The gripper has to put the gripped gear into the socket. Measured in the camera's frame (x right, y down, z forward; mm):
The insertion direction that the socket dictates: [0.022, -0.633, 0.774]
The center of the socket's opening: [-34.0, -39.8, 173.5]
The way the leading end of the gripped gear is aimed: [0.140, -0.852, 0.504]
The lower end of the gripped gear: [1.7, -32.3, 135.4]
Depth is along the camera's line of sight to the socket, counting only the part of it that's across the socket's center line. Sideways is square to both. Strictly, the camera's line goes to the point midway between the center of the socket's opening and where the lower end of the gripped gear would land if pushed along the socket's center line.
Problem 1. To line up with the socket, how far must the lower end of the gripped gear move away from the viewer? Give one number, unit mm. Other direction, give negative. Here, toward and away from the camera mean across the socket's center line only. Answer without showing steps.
27.4
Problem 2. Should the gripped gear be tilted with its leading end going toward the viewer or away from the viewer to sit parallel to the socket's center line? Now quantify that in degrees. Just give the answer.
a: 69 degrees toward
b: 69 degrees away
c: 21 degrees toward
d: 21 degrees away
d
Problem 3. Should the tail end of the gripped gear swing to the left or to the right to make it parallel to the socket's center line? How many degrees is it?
Right, 1 degree
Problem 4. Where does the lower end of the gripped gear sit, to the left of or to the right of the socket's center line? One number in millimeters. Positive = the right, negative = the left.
30.2
